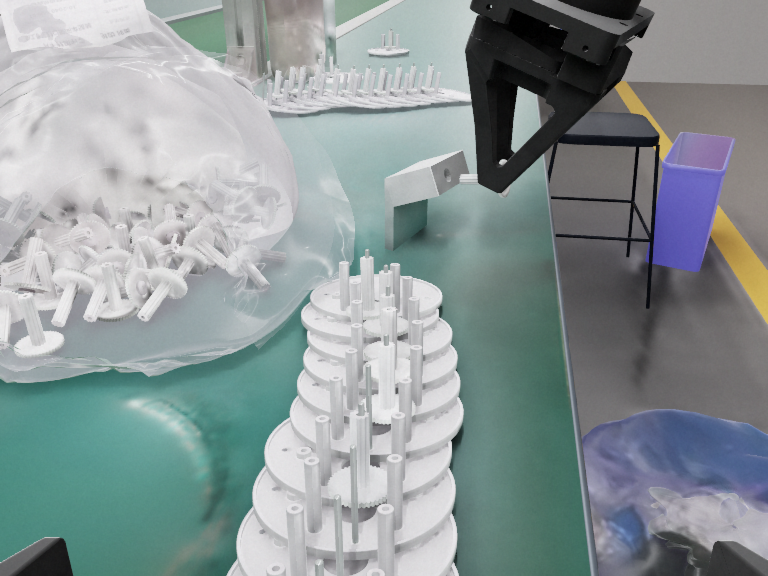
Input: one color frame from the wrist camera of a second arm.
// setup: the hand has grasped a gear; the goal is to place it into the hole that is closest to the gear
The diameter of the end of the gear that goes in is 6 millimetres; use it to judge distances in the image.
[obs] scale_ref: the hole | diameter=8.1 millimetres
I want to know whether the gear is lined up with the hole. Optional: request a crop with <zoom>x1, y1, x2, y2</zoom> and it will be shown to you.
<zoom>410, 140, 510, 240</zoom>
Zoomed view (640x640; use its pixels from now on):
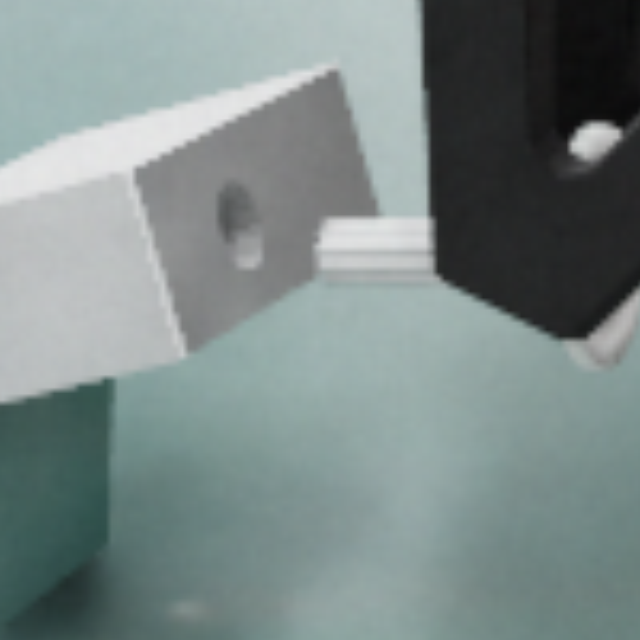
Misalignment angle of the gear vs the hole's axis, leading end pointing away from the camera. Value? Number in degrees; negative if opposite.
-2
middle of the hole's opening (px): [240, 225]
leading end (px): [329, 253]
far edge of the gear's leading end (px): [342, 249]
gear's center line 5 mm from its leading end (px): [381, 252]
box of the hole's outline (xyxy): [218, 180, 262, 269]
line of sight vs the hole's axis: 64 degrees
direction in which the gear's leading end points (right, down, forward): [-0.87, -0.06, 0.49]
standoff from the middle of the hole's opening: 7 mm
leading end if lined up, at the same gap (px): [312, 207]
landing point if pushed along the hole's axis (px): [258, 270]
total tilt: 12 degrees
